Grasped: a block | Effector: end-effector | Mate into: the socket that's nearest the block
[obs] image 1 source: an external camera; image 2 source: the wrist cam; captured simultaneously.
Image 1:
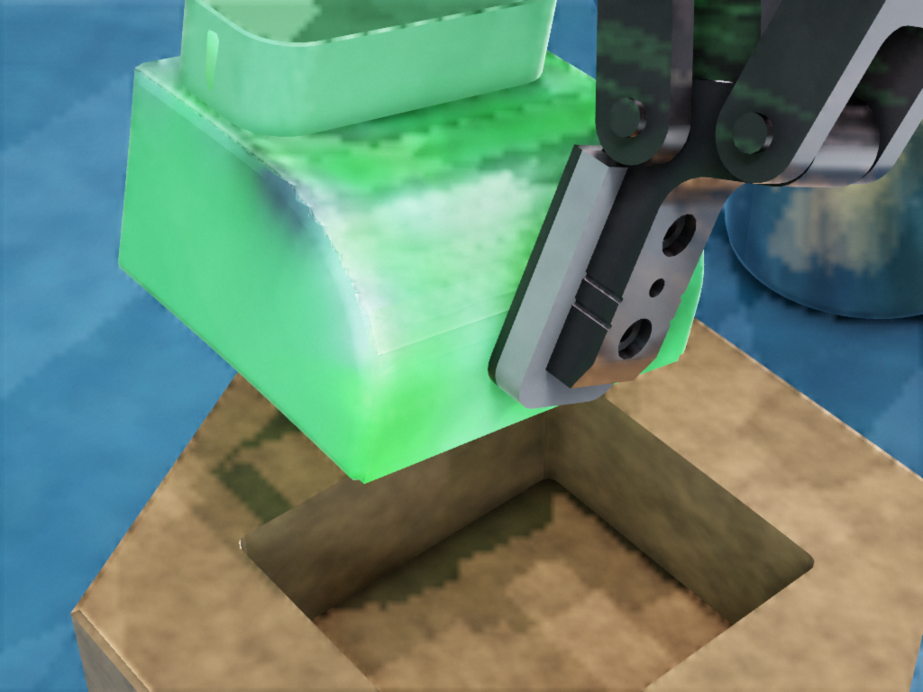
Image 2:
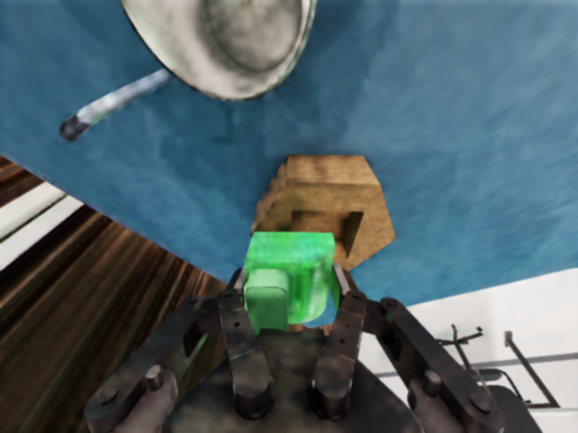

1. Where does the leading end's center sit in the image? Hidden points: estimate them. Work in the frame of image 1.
[403, 313]
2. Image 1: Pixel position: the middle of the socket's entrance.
[525, 552]
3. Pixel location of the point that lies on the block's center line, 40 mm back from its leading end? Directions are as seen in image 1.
[442, 83]
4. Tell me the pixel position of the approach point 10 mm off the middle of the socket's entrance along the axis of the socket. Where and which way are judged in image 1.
[527, 509]
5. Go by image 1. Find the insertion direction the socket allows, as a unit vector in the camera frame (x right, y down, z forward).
[0.00, 0.75, 0.66]
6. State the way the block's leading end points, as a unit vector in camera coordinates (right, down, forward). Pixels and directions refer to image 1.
[-0.16, 0.82, 0.55]
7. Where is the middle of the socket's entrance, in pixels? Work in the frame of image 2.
[322, 237]
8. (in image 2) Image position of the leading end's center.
[292, 263]
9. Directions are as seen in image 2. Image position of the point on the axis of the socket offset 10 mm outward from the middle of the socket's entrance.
[324, 245]
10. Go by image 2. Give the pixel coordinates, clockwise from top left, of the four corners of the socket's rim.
[291, 210], [364, 211], [347, 259], [290, 258]
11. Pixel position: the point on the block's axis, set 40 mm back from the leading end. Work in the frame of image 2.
[291, 304]
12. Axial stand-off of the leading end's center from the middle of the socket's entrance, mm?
30.4 mm
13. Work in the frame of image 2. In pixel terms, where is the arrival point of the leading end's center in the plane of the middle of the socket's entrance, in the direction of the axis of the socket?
[292, 237]
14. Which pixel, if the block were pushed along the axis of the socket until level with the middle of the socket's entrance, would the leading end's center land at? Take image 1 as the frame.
[407, 450]
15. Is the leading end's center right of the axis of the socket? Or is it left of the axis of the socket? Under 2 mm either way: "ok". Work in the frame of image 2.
left
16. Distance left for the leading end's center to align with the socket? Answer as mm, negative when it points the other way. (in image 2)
-29.7
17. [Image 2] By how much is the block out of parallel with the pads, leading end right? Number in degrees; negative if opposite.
0
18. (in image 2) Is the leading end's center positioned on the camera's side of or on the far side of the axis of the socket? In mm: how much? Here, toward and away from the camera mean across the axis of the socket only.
camera's side, 3.4 mm
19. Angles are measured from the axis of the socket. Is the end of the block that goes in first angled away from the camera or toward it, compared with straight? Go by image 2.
away
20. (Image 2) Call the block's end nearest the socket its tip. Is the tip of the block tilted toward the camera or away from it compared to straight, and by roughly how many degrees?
Away from the camera, 12°
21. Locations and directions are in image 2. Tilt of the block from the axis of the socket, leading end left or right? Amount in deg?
left, 1 deg
